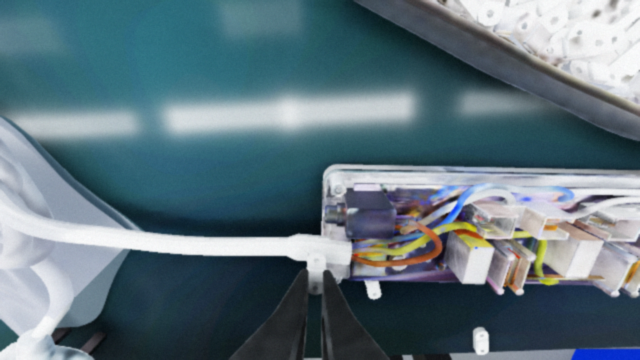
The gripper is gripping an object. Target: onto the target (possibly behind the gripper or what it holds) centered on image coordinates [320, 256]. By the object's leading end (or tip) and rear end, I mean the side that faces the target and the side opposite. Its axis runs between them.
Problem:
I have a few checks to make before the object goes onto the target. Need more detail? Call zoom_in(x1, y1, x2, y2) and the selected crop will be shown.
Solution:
zoom_in(240, 200, 370, 330)
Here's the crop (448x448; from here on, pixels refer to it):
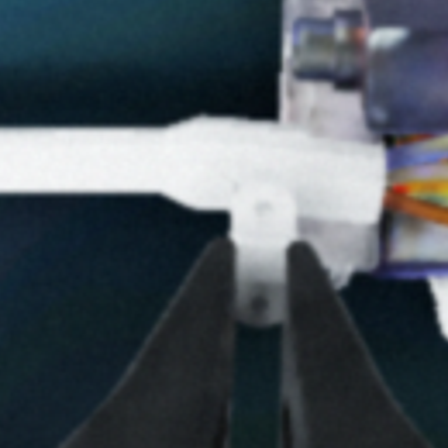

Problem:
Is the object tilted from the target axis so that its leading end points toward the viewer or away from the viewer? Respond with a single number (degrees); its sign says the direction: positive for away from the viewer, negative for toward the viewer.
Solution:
1.1

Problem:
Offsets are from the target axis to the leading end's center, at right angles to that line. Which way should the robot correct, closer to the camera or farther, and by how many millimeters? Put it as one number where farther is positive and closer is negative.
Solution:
-3.4 mm

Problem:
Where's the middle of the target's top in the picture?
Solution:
(277, 195)

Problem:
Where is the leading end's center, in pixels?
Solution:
(262, 240)

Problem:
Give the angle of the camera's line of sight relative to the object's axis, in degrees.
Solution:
38.0

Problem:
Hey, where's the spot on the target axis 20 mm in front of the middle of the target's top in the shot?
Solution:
(276, 312)

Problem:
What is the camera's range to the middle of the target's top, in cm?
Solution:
11.1 cm

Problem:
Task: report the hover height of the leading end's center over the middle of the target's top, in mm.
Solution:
4.5

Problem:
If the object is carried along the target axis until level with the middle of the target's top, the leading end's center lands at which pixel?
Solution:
(263, 217)

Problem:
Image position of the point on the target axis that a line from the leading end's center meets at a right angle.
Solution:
(277, 218)
